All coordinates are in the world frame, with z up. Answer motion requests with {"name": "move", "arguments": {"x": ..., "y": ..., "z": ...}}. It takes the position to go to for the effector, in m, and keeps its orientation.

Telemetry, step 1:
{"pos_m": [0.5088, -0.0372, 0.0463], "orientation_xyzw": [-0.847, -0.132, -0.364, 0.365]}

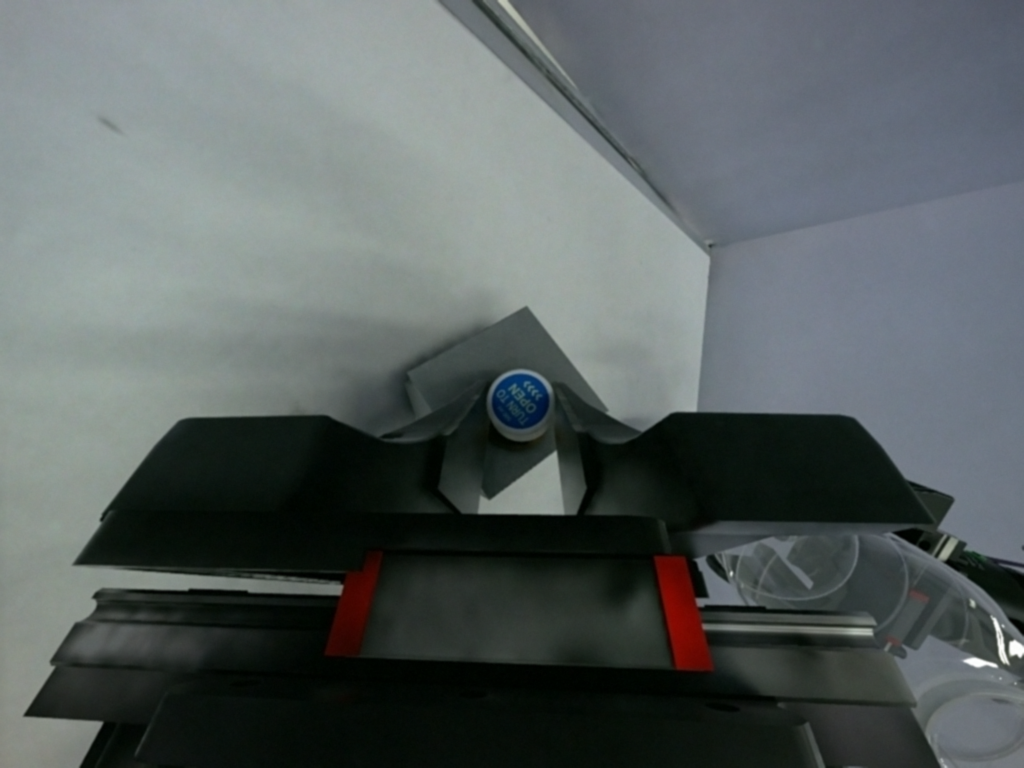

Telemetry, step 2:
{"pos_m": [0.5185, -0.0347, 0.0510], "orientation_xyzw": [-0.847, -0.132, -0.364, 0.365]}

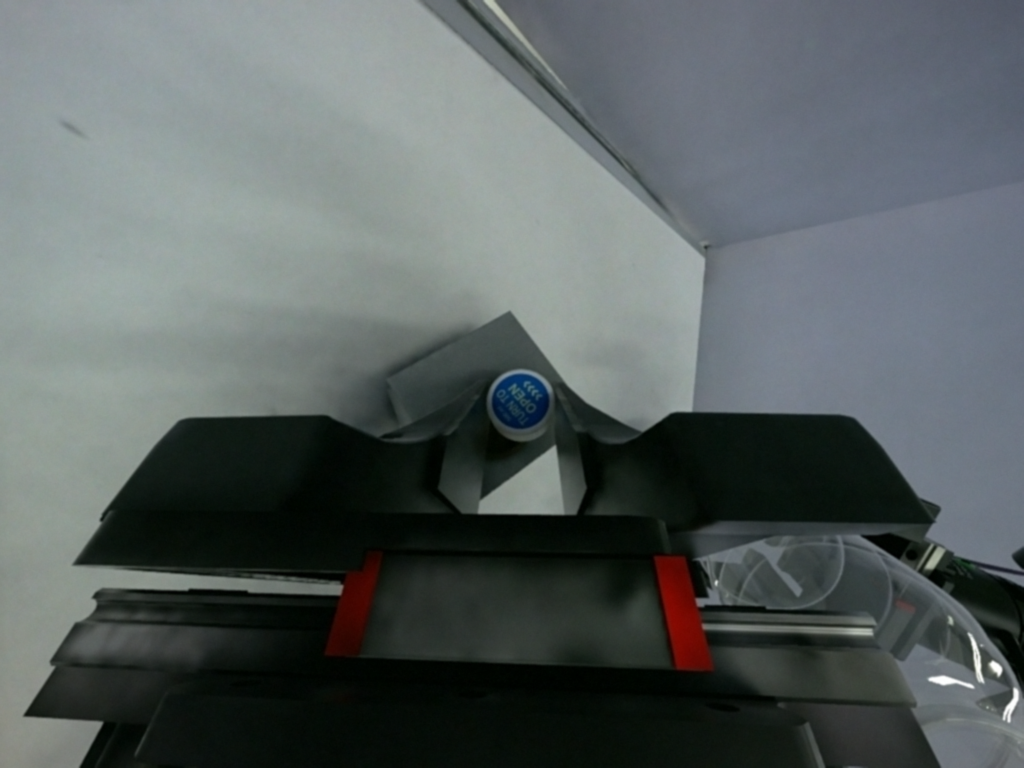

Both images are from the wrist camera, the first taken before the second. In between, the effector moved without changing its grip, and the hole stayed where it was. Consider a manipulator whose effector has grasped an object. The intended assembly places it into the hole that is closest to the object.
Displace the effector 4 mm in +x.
{"name": "move", "arguments": {"x": 0.5225, "y": -0.0347, "z": 0.0510}}
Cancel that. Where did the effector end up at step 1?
[0.5088, -0.0372, 0.0463]
